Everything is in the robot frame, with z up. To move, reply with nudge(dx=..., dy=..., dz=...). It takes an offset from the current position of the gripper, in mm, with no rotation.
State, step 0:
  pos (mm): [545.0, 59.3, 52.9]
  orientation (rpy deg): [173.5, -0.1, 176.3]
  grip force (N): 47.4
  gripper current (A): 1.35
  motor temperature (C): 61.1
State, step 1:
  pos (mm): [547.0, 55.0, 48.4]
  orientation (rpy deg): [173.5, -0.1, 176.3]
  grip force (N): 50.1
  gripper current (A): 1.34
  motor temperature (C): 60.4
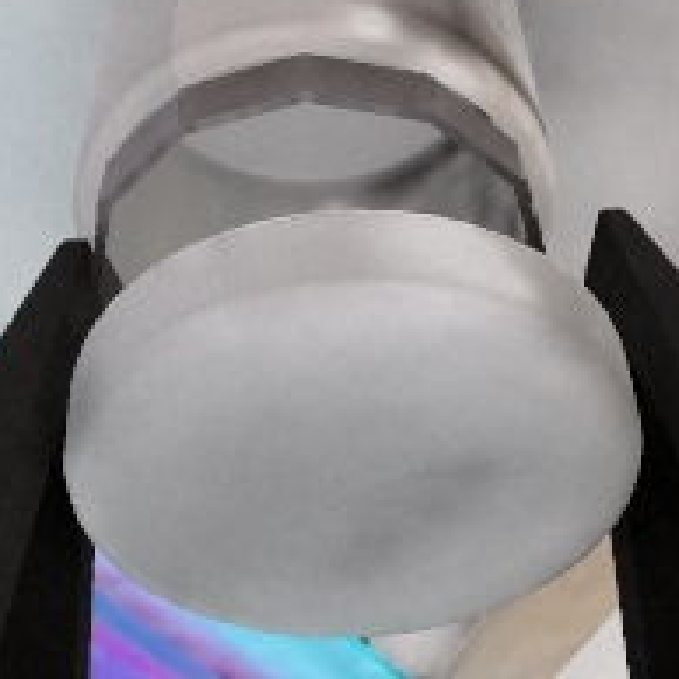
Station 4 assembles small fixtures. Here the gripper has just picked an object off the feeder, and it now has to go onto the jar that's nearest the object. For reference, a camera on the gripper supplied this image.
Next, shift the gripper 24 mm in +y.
nudge(dx=0.0, dy=24.0, dz=0.0)

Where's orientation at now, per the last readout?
[173.5, -0.1, 176.3]

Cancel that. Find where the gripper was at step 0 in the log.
[545.0, 59.3, 52.9]

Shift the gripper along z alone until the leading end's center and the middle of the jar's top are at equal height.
nudge(dx=0.0, dy=0.0, dz=-19.1)
